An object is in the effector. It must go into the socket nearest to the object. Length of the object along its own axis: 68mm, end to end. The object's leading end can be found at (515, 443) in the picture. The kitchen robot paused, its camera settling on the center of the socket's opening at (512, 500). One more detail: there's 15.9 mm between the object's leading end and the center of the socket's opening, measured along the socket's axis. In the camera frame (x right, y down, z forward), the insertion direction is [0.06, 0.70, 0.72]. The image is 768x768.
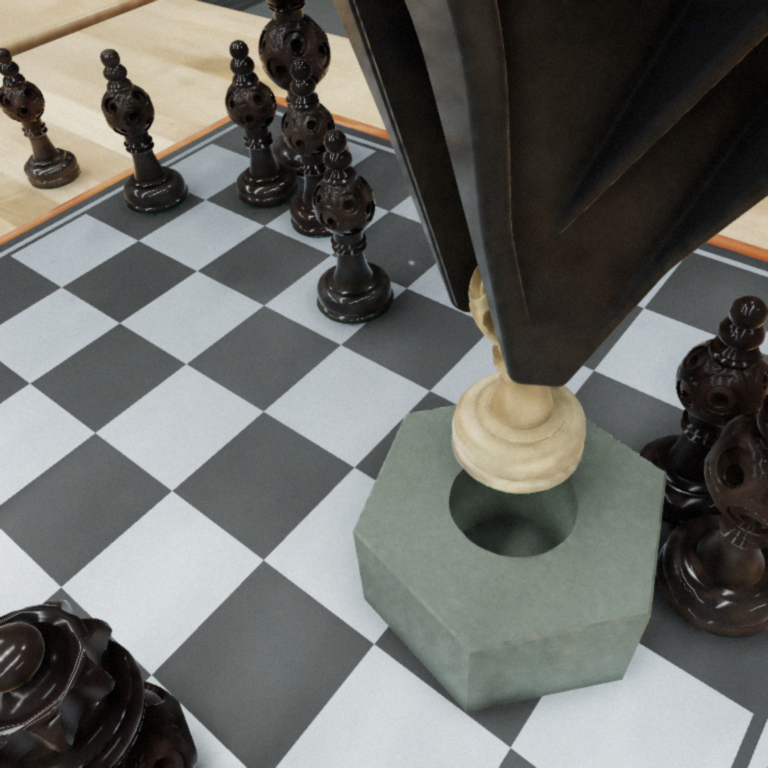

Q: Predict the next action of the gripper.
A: Shift the object 0.7 mm to the right and 4.1 mm nearer to the camera. Then guide it straight in.
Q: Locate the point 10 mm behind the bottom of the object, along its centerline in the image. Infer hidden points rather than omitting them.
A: (519, 413)
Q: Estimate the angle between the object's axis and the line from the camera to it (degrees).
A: 38.7
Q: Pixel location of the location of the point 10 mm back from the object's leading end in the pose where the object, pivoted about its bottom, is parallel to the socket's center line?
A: (519, 413)
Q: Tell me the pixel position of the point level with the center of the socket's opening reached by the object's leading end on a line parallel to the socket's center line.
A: (511, 485)
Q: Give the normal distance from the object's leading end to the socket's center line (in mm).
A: 4.2
